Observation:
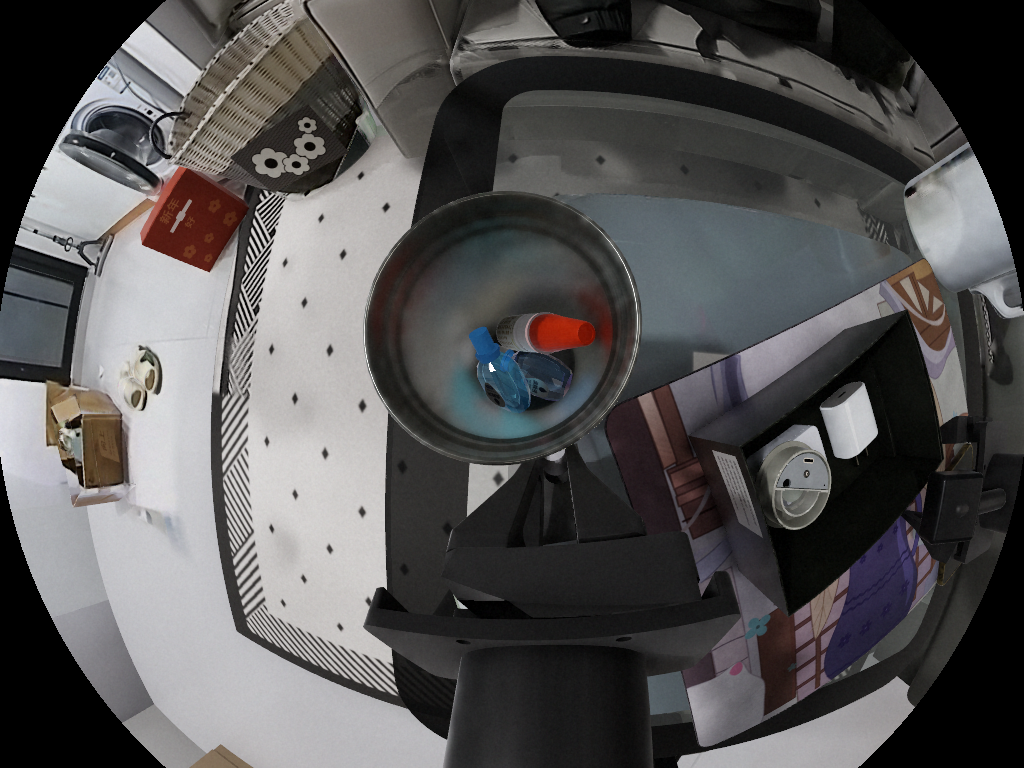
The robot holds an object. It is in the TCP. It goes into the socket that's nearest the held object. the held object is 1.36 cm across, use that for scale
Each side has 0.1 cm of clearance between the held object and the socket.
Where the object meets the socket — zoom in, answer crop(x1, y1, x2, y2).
crop(510, 410, 610, 510)
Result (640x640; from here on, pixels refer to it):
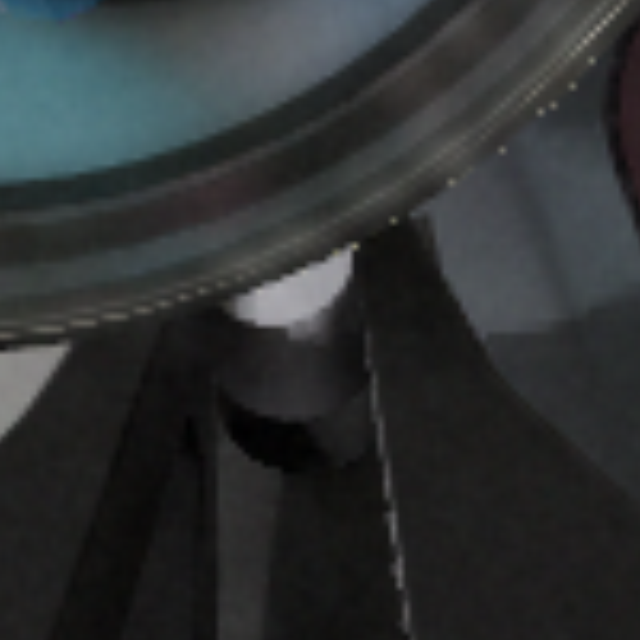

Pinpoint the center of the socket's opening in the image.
(308, 387)

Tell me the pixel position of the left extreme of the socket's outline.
(217, 407)

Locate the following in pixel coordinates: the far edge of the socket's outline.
(291, 306)

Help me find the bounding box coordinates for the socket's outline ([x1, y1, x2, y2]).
[216, 306, 401, 472]

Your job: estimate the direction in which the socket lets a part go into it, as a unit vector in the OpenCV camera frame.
[0.19, 0.60, 0.77]

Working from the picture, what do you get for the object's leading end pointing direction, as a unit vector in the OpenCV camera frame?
[0.21, 0.61, 0.77]

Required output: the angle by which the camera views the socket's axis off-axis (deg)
24

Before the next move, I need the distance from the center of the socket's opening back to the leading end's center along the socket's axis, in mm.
14.5

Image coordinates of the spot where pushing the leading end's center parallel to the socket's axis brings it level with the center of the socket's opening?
(311, 413)

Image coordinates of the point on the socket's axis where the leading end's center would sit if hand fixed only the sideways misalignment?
(293, 314)

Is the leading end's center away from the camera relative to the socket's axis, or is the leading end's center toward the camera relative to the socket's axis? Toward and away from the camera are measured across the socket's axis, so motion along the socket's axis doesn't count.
toward

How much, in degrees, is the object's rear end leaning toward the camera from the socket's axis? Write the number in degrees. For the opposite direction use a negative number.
0
